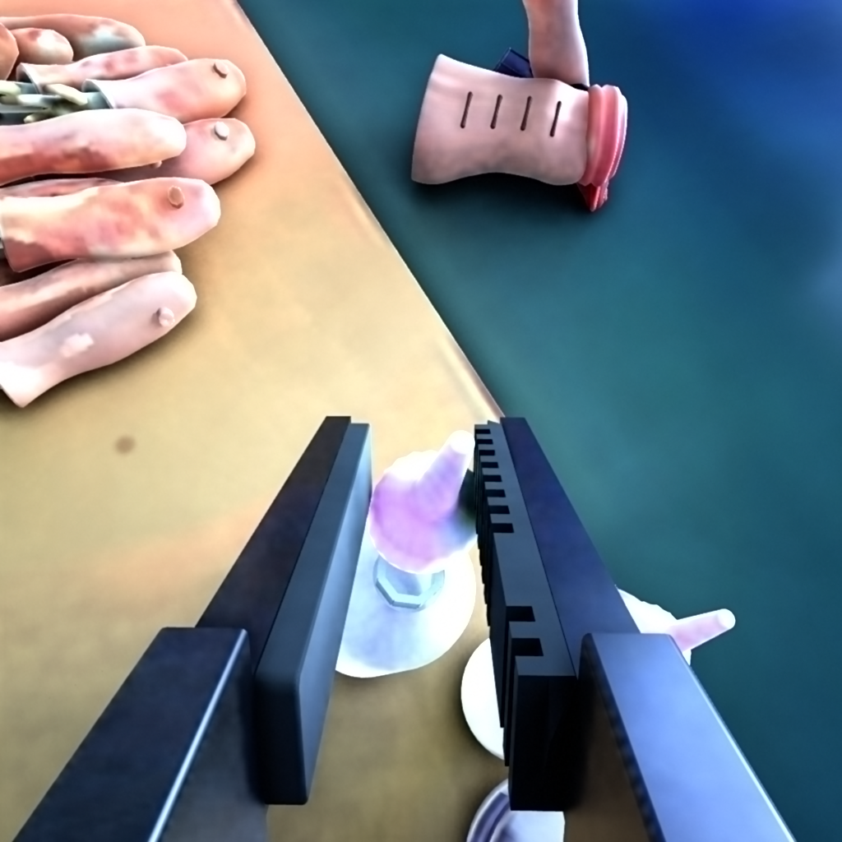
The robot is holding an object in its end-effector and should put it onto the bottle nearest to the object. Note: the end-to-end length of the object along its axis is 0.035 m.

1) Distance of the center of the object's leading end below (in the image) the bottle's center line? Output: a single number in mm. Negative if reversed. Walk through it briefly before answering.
Lower end at (420, 521), bottle at (410, 569)
Gap along the axis ≈ 22.8 mm
Pushed straight on, it lands at (407, 553)
Its miss has a component of 16.3 px toward the top of the picture
Scale that way ≈ 5.4 px/mm
Offset = 16.3 / 5.4 = 3.0 mm
So: -3.0

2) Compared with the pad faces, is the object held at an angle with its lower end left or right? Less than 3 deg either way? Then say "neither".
left

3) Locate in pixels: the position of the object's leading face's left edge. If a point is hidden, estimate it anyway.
(366, 519)

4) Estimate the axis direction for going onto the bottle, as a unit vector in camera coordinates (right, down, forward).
[-0.10, 0.40, 0.91]

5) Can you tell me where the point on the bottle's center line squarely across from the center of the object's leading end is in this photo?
(423, 540)
